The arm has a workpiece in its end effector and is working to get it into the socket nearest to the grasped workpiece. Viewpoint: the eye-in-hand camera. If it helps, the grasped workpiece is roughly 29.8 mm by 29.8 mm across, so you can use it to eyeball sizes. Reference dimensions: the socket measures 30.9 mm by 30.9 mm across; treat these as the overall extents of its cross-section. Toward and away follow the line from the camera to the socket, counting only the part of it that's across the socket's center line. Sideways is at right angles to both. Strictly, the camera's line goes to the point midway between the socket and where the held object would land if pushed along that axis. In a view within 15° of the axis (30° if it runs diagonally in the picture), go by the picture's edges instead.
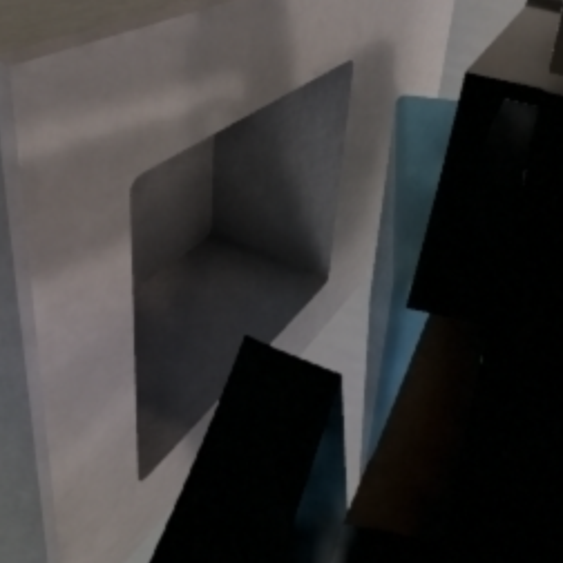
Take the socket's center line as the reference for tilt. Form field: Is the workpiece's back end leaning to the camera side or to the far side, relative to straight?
The back end leans 19° to the far side.
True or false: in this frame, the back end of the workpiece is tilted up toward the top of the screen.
True
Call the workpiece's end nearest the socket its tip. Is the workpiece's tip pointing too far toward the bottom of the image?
Yes
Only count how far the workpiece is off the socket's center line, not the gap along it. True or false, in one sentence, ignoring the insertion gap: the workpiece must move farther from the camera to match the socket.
False, it must not move farther from the camera.
